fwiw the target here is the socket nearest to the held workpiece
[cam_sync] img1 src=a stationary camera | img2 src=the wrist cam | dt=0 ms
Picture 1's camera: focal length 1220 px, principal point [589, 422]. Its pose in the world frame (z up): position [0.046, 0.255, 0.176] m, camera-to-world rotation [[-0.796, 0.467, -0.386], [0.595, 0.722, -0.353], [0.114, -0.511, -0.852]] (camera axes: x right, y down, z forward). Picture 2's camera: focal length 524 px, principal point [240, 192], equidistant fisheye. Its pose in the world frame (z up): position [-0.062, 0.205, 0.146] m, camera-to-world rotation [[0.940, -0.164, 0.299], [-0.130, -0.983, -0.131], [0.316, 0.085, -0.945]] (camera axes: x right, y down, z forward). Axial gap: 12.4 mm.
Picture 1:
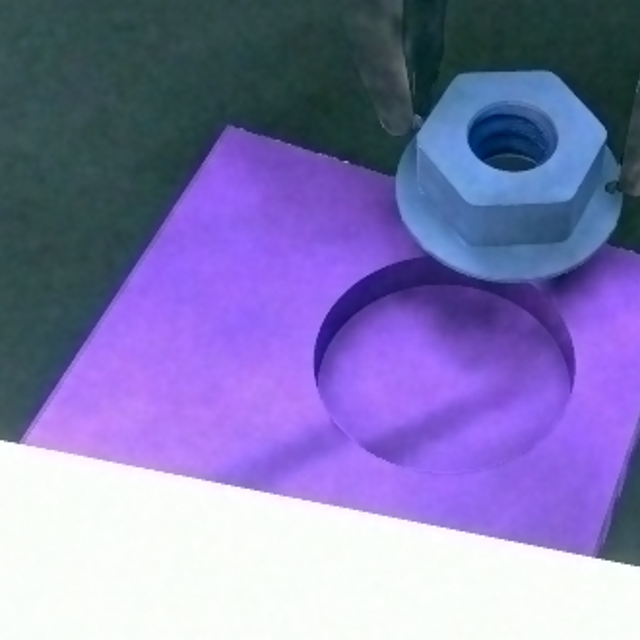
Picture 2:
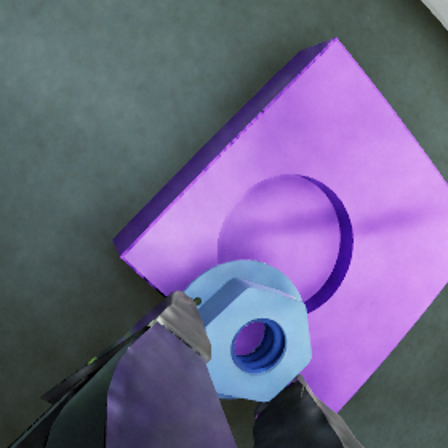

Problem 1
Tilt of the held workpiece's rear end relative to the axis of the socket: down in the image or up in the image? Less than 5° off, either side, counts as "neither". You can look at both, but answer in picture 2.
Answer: neither
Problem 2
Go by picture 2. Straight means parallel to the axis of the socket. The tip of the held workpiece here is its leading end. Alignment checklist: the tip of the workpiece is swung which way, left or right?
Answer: left
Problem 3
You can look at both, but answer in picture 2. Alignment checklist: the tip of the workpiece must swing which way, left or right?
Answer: right
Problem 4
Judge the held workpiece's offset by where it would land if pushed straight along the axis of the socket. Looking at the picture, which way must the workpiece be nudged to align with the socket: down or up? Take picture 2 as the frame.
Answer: Up
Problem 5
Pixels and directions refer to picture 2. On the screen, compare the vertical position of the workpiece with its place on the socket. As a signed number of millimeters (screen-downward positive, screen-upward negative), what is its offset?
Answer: +15.9 mm
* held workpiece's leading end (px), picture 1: [510, 191]
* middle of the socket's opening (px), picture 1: [446, 358]
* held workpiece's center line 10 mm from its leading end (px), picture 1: [512, 146]
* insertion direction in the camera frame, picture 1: [-0.11, 0.51, 0.85]
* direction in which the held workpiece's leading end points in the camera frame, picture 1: [-0.09, 0.46, 0.88]
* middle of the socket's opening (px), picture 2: [289, 249]
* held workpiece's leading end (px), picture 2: [238, 330]
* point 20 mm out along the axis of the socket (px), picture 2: [324, 265]
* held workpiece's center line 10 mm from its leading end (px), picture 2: [255, 343]
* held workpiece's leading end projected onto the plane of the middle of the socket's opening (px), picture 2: [222, 314]
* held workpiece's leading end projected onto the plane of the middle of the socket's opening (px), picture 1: [505, 243]
